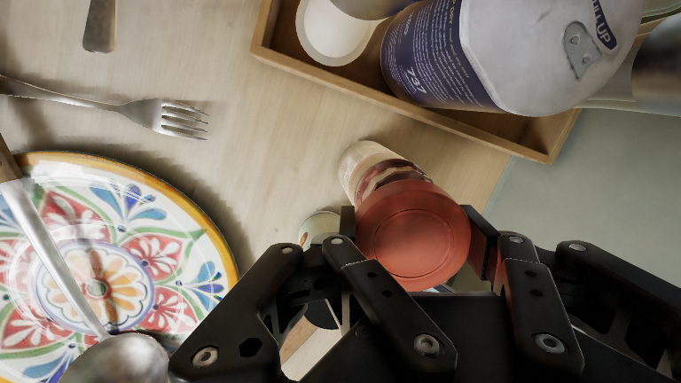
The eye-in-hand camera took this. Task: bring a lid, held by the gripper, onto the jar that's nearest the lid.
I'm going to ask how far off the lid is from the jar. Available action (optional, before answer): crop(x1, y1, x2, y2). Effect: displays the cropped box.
crop(300, 90, 550, 340)
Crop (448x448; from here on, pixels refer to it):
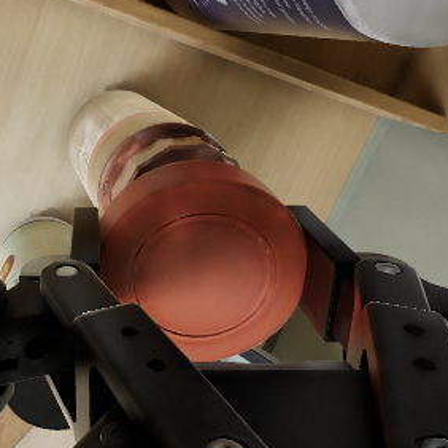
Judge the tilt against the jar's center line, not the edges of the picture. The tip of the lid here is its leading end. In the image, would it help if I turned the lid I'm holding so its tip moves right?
No
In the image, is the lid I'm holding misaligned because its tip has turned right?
Yes
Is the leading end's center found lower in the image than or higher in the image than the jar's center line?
higher
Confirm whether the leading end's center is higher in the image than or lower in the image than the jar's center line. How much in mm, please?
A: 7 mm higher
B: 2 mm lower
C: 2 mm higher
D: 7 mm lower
C
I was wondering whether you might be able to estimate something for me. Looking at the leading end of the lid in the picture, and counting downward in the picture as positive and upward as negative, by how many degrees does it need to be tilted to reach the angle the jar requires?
+5°
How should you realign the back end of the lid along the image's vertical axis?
Tilt it up
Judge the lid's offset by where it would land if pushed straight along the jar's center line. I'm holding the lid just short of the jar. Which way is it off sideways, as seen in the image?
Left.
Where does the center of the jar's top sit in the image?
(185, 211)
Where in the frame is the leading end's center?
(190, 251)
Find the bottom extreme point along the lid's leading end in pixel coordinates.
(183, 331)
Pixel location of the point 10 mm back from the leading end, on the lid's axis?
(197, 269)
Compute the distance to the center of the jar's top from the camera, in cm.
19.3 cm
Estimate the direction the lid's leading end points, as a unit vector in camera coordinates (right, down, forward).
[0.00, -0.38, 0.92]
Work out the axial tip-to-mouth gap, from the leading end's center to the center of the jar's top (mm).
35
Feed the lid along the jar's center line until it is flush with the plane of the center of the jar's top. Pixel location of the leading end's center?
(155, 207)
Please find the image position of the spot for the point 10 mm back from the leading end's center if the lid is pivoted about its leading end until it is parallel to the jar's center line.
(203, 267)
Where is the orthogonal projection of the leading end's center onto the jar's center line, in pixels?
(226, 255)
